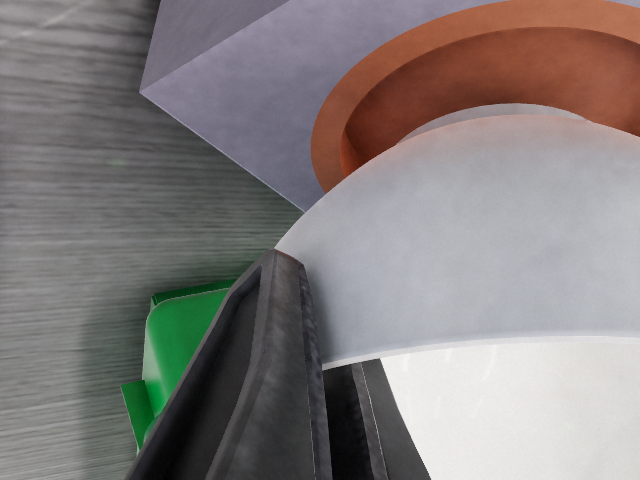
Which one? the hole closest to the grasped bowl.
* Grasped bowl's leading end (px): (494, 178)
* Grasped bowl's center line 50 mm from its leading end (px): (510, 377)
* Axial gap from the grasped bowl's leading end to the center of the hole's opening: 0.2 mm
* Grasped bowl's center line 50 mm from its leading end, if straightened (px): (512, 377)
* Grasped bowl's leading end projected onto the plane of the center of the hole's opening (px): (494, 178)
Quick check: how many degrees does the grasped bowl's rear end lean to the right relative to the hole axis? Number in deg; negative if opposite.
-1
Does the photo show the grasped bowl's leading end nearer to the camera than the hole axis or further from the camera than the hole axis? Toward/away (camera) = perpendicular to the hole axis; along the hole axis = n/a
Further
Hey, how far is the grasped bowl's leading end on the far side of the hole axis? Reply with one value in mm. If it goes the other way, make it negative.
+7.5
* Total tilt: 1°
